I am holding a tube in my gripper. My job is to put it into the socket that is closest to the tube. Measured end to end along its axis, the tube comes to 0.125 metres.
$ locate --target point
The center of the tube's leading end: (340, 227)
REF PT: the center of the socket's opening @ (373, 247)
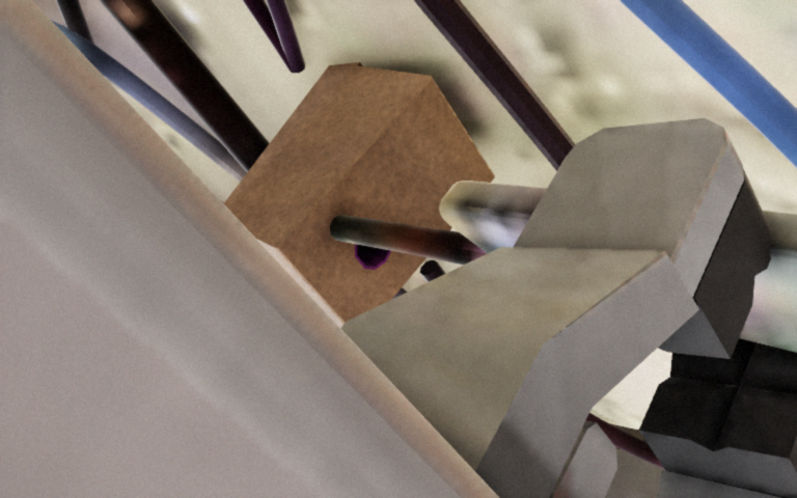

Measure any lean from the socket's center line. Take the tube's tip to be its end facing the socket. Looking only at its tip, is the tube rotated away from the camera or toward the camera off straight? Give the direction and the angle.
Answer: Away from the camera, 2°
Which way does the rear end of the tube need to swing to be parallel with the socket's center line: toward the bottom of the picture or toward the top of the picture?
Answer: Down
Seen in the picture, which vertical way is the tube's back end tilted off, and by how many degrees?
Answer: Up, 6°
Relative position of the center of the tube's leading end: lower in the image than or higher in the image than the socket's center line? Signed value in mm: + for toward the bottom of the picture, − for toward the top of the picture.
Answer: -1
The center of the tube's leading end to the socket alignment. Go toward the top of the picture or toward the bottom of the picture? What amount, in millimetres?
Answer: Down, 1 mm
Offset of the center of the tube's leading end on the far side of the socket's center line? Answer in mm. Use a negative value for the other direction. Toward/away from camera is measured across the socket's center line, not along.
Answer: -10
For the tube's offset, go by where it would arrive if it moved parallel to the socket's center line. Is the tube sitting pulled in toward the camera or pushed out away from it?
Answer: Pulled in toward the camera, 10 mm.
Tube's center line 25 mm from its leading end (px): (421, 243)
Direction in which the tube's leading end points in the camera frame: [-0.60, -0.13, 0.79]
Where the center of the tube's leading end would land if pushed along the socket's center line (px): (337, 226)
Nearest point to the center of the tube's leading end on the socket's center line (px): (376, 248)
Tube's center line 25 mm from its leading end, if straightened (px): (420, 259)
